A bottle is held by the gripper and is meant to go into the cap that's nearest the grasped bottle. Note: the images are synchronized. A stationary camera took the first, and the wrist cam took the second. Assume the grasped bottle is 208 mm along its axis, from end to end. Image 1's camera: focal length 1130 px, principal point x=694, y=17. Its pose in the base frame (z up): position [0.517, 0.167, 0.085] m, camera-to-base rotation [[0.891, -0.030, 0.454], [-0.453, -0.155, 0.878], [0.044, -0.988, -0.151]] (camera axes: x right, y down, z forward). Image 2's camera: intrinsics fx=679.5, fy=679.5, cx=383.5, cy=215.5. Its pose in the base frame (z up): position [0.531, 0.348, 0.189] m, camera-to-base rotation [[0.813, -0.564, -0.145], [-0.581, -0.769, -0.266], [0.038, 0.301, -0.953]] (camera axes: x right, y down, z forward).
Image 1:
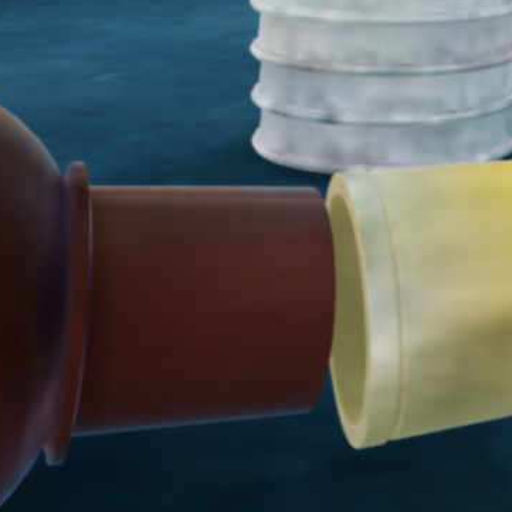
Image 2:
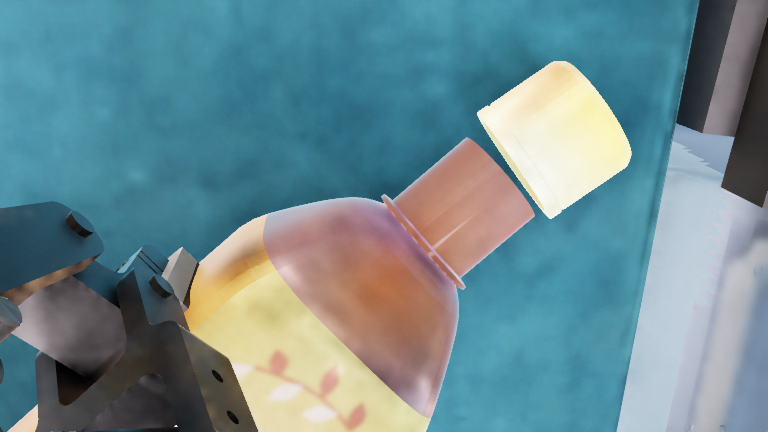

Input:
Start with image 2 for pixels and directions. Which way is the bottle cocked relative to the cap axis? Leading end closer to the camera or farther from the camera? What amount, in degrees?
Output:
Farther, 5°
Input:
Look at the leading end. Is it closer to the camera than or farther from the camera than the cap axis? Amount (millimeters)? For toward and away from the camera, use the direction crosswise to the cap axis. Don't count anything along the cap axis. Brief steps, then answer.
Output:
Image 2: leading end at x=500, y=176, cap at x=513, y=165
Image 1: leading end at x=307, y=297, cap at x=344, y=307
Let g be the gap along the axis, d the offset away from image 2's camera, and s the offset downward in image 2
s ≈ 0.3 mm
In image 2 it looks 3.9 mm out along the axis: 1.0 g + 0.05 d = 3.9
In image 1 it looks -1.7 mm across the axis (down is positive): 1.0 d + 0.08 s = -1.7
Solving: g = 4.0 mm, d = -1.7 mm
So: Closer, 1.7 mm
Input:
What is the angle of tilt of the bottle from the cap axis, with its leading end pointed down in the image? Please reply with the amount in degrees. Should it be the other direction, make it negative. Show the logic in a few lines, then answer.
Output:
Leading end at x=500, y=176
50 mm back along its center line: x=344, y=311
If it were straight, that would be at x=333, y=290
The difference has a component of 23.8 px down in the image
At about 4.05 px/mm, that's 23.8 / 4.05 = 5.9 mm
Its tail end leans asin(5.9 / 50) = 7° that way, so its leading end points up in the image
So: -7
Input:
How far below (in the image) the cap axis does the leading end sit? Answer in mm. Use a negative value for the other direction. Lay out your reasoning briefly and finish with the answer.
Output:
Leading end at x=500, y=176, cap at x=513, y=165
Gap along the axis ≈ 4.0 mm
Pushed straight in, it lands at x=514, y=166
Its miss has a component of 1.4 px down in the image
Scale that way ≈ 4.16 px/mm
Offset = 1.4 / 4.16 = 0.3 mm
So: 0.3
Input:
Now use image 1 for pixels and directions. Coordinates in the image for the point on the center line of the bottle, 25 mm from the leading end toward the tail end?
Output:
x=56, y=311
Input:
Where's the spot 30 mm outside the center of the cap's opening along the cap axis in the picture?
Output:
x=45, y=351
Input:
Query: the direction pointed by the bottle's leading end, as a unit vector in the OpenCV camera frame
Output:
[0.84, 0.08, 0.54]
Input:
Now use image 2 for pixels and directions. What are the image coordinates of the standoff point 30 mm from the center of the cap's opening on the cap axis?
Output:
x=411, y=235
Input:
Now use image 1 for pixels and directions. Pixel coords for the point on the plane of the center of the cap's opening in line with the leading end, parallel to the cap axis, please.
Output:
x=343, y=292
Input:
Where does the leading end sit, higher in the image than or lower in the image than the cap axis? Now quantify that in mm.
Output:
Higher, 1.7 mm
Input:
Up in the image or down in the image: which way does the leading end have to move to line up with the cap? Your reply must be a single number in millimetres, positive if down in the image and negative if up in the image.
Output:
1.7
